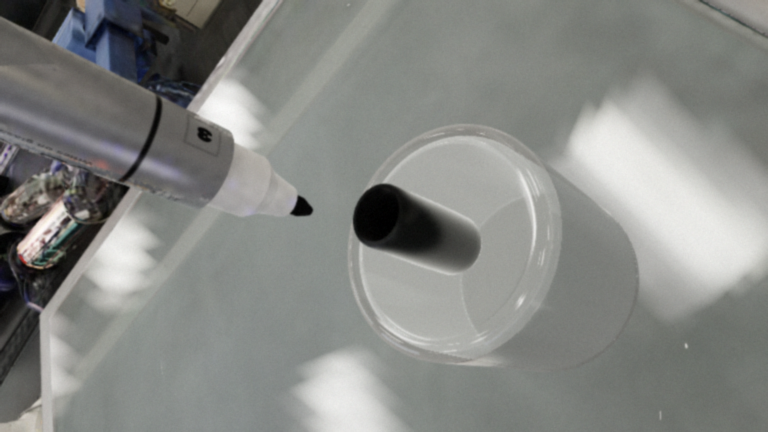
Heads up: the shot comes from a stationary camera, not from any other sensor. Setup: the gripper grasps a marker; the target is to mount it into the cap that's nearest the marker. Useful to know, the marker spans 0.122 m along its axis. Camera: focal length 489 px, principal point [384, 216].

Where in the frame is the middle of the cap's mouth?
[376, 214]
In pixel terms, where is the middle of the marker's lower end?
[311, 211]
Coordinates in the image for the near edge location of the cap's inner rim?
[396, 221]
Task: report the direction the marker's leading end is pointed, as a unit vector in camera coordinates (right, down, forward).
[0.66, 0.32, 0.68]
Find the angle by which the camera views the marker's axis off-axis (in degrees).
55°
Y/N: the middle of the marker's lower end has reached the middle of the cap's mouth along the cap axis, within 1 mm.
No
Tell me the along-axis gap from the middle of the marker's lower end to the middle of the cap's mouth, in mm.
18.6 mm
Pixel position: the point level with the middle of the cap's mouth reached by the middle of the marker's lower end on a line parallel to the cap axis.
[367, 231]
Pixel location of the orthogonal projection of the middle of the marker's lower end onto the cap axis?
[321, 192]
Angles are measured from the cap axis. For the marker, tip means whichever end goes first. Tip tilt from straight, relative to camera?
5° toward the camera.
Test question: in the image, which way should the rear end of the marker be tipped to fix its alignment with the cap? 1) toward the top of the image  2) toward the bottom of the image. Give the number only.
2
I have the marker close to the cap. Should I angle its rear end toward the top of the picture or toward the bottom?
Bottom
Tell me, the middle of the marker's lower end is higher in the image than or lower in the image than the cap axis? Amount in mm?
Lower, 4.6 mm
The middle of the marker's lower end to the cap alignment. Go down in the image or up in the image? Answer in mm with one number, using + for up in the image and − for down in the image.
4.6
